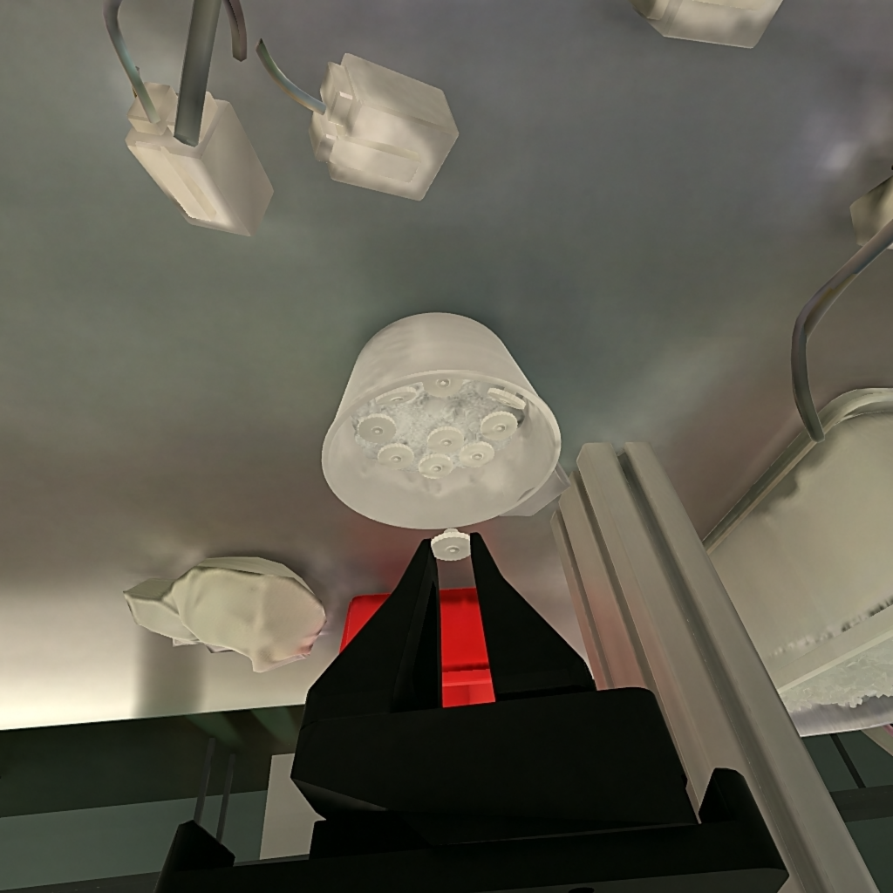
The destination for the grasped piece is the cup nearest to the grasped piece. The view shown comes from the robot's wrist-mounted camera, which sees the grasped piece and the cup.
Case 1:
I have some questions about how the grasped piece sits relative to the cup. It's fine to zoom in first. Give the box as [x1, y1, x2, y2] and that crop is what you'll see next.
[250, 260, 680, 690]
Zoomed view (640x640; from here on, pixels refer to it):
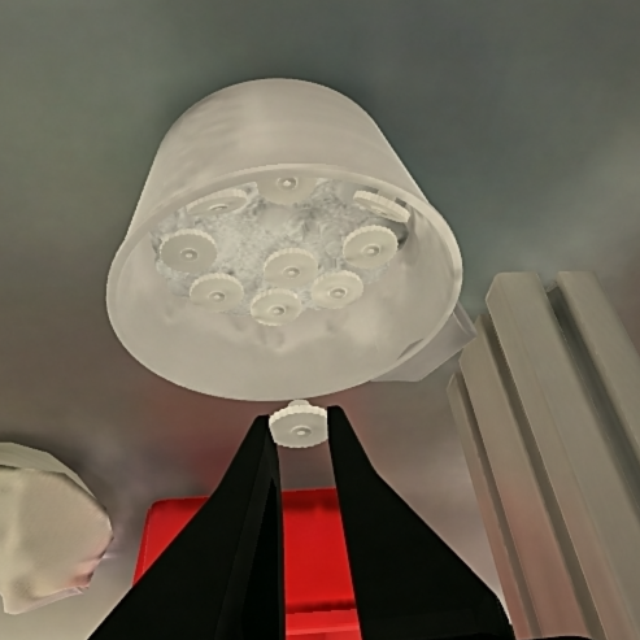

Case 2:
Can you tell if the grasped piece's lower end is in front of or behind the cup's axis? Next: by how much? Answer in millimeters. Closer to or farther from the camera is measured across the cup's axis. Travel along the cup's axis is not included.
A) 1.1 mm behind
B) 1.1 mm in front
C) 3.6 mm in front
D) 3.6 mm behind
D

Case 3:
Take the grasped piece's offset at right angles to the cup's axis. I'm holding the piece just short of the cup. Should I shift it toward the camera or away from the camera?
I should shift it toward the camera.
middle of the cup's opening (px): [287, 306]
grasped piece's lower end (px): [298, 405]
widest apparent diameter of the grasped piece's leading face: 21 px
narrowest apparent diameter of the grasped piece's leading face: 12 px
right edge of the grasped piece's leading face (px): [309, 404]
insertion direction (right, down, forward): [-0.10, -0.74, 0.66]
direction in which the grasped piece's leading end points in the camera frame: [-0.06, -0.73, 0.68]
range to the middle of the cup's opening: 19.2 cm
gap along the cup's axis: 28.3 mm
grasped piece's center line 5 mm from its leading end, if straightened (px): [301, 423]
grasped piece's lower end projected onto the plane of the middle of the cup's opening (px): [288, 314]
